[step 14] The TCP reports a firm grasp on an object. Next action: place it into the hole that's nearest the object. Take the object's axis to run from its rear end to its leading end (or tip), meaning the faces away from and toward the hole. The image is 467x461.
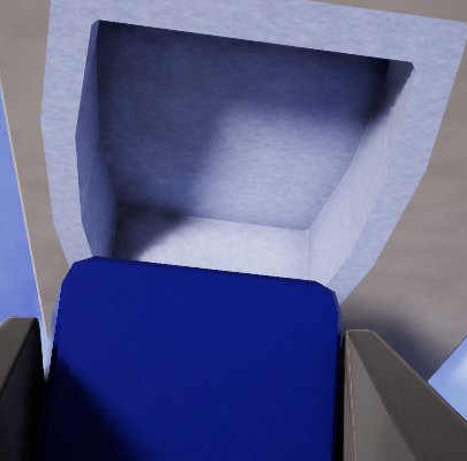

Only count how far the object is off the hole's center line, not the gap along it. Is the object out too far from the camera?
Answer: Yes
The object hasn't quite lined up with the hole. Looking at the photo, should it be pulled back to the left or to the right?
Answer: It should be pulled back to the right.
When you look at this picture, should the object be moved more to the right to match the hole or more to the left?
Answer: right
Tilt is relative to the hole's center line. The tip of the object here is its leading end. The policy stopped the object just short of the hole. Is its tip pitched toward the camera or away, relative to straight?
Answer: Its tip is pitched toward the camera.
